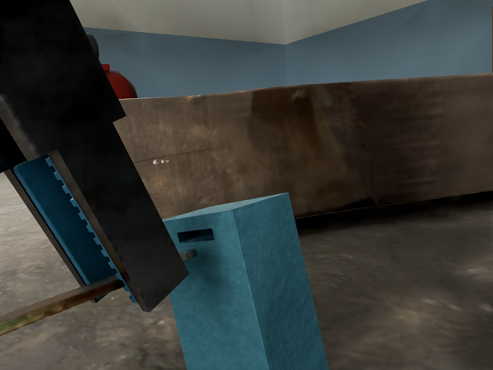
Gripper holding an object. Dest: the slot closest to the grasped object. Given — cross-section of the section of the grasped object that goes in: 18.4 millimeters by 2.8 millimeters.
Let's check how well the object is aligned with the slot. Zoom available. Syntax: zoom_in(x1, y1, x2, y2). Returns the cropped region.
zoom_in(0, 110, 260, 370)
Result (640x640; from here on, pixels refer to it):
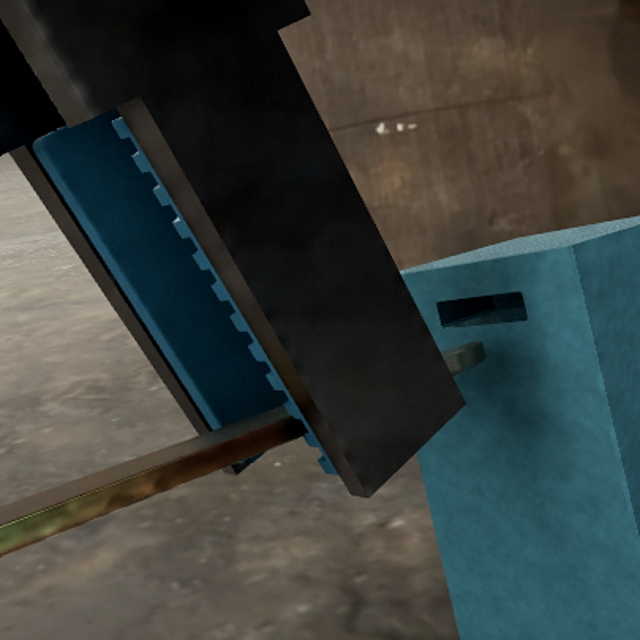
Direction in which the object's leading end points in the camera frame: [0.66, -0.16, 0.74]
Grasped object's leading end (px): x=476, y=350
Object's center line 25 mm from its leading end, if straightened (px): x=330, y=405
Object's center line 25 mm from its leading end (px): x=329, y=405
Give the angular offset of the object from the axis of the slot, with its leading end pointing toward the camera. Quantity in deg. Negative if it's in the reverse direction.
1
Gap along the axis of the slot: 2.6 mm
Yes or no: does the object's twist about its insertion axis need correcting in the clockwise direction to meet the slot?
Yes
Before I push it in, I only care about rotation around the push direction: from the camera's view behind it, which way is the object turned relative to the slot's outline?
Counterclockwise
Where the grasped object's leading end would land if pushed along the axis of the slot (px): x=489, y=345
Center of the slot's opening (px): x=480, y=310
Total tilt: 1 degree
